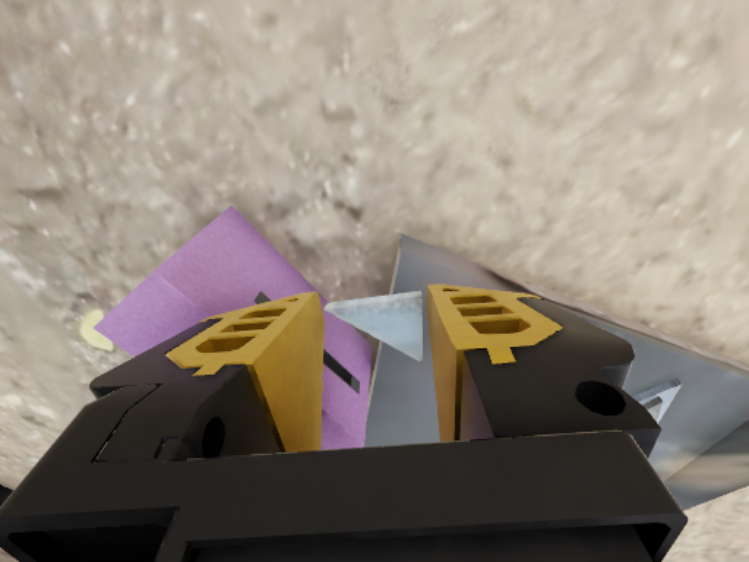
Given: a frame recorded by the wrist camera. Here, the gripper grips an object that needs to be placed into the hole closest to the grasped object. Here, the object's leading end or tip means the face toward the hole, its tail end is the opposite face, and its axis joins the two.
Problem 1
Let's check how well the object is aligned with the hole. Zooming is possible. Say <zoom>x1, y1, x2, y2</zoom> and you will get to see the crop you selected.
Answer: <zoom>230, 230, 480, 480</zoom>
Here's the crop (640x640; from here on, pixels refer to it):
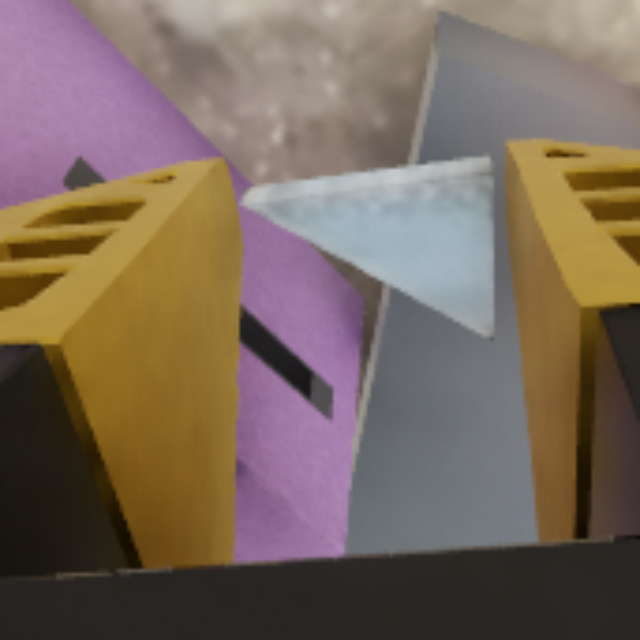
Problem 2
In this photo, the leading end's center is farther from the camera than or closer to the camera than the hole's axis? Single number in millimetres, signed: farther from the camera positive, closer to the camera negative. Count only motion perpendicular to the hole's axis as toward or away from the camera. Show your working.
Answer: Leading end at (374, 268), hole at (211, 296)
Gap along the axis ≈ 24.7 mm
Pushed straight in, it lands at (244, 347)
Its miss has a component of 2.1 px farther from the camera
Scale that way ≈ 3.85 px/mm
Offset = 2.1 / 3.85 = 0.5 mm
Answer: 0.5
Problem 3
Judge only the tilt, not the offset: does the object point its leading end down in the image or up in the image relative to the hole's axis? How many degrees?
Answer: 9° down
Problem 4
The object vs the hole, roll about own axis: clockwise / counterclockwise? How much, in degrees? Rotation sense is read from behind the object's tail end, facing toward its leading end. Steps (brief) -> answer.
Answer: Across its leading end, its midline runs from (241, 196) to (491, 332)
Matched to the hole, that would run from (245, 184) to (492, 346)
So it's rolled about 7° counterclockwise
Answer: 7° counterclockwise
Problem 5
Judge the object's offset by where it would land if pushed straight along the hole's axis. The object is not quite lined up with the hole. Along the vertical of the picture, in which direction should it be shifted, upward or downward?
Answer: Upward
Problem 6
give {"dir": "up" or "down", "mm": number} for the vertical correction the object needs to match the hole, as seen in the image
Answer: {"dir": "up", "mm": 9.0}
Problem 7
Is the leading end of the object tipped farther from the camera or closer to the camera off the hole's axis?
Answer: Farther
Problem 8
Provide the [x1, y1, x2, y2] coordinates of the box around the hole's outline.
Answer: [91, 181, 313, 401]
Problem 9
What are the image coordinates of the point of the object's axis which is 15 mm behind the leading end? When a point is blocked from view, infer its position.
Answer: (444, 205)
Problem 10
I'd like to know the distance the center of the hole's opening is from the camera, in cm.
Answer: 14.3 cm
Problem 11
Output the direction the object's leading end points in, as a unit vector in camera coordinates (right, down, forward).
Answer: [-0.61, 0.63, 0.48]
